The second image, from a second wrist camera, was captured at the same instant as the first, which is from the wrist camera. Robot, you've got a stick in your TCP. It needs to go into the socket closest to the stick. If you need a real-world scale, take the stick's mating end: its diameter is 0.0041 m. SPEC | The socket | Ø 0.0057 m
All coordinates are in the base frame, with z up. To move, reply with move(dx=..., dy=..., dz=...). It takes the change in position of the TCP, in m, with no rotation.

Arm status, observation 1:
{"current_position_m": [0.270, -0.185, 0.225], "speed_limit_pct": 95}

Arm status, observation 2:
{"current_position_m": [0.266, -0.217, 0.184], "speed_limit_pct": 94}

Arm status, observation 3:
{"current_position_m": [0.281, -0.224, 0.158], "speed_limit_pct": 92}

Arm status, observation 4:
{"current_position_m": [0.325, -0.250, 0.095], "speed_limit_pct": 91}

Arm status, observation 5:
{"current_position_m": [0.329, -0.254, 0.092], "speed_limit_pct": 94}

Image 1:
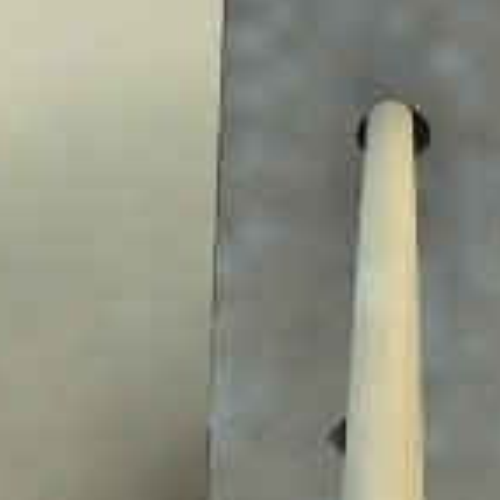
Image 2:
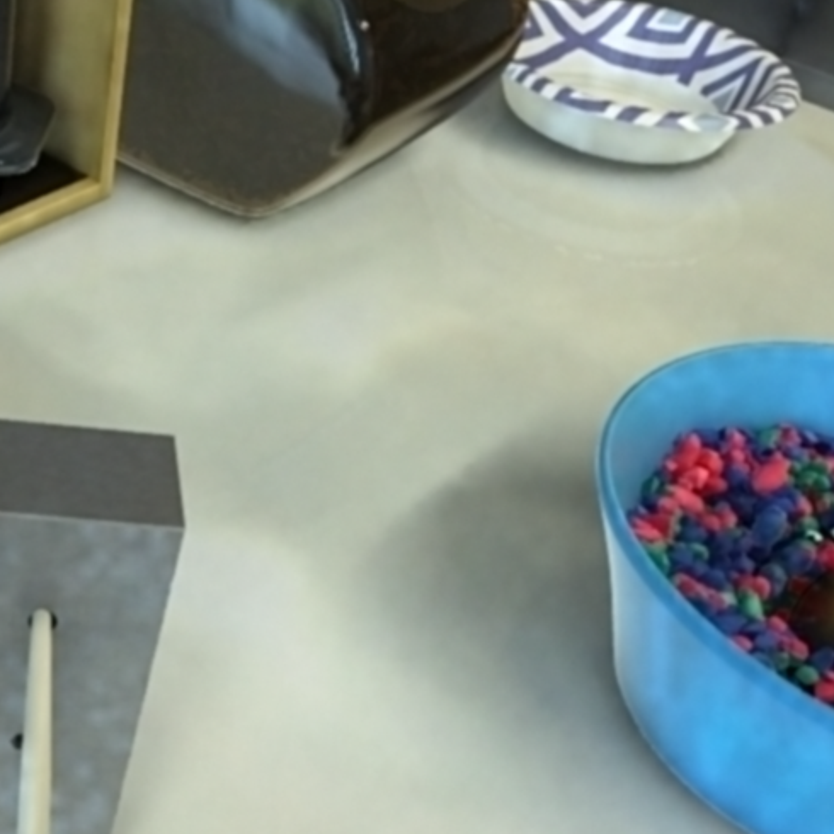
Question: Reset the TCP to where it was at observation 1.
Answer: move(dx=-0.059, dy=0.069, dz=0.133)
